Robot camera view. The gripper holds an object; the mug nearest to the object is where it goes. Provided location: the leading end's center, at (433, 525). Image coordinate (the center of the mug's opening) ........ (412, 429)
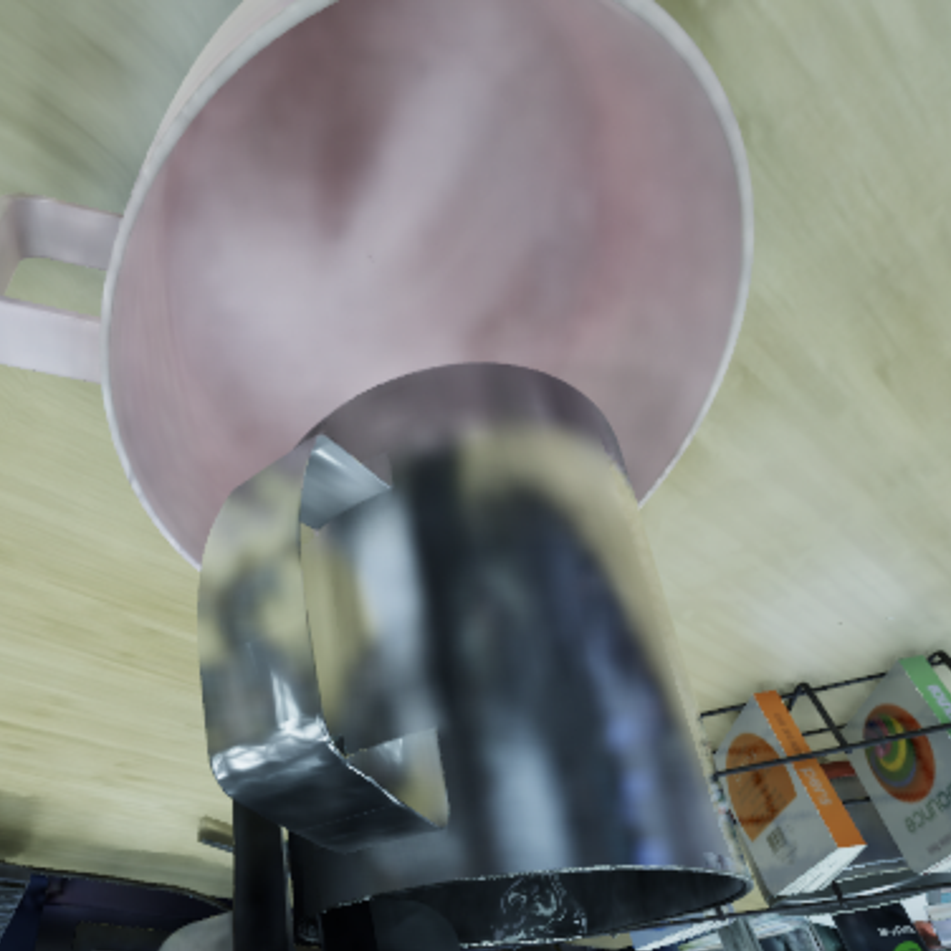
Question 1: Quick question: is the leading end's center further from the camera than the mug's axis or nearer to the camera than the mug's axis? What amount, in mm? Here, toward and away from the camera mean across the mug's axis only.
16 mm further
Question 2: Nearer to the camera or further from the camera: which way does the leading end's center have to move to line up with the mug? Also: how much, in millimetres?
16 mm nearer
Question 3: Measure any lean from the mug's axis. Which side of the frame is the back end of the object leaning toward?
Left
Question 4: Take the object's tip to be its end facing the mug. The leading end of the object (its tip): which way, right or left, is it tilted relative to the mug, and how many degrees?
Right, 2°
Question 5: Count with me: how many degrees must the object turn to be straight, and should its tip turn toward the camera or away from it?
6 degrees, away from the camera.
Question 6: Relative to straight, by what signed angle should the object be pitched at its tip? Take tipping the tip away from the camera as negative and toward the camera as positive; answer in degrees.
-6°
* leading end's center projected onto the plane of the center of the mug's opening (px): (425, 492)
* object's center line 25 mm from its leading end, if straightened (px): (452, 607)
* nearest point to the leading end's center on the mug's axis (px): (420, 462)
